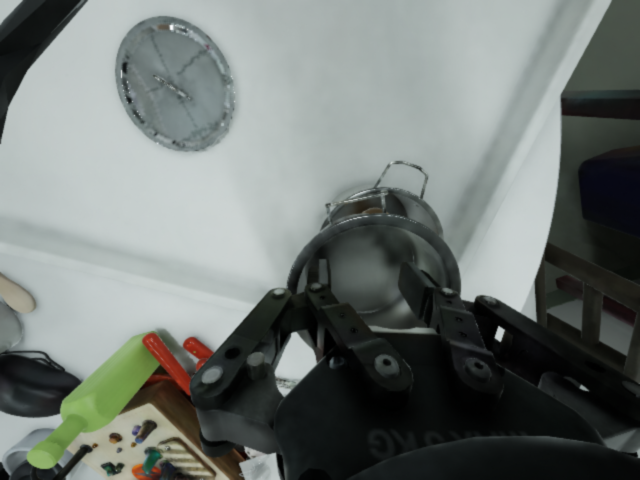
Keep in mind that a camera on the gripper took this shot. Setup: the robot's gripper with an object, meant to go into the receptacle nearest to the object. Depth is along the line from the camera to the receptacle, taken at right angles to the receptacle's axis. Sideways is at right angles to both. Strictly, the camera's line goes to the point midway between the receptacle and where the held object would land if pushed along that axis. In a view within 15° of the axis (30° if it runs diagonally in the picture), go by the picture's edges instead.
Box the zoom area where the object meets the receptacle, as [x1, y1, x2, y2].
[150, 100, 450, 400]
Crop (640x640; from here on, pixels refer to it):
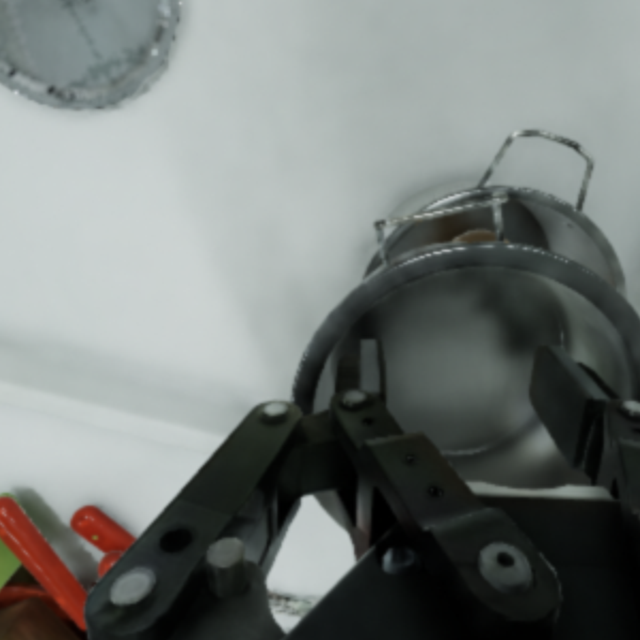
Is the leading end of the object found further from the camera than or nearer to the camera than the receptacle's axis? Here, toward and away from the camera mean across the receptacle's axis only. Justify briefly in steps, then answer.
Leading end at x=449, y=357, receptacle at x=490, y=324
Gap along the axis ≈ 1.6 mm
Pushed straight in, it lands at x=448, y=355
Its miss has a component of 10.3 px further from the camera
Scale that way ≈ 2.56 px/mm
Offset = 10.3 / 2.56 = 4.0 mm
Answer: further
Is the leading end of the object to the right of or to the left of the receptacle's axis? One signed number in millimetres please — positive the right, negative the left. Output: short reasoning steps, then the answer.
Leading end at x=449, y=357, receptacle at x=490, y=324
Gap along the axis ≈ 1.6 mm
Pushed straight in, it lands at x=448, y=355
Its miss has a component of 51.3 px to the left
Scale that way ≈ 2.83 px/mm
Offset = 51.3 / 2.83 = 18.1 mm
Answer: -18.1
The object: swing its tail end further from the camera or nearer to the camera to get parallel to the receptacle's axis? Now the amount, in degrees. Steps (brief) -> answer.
If it were straight, the object would be seen about 26° from end-on
It's seen about 26° from end-on
Its tail end leans 26 - 26 = 0°
Answer: 0 degrees
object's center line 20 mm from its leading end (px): x=458, y=383
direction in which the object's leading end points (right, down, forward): [0.01, -0.30, 0.95]
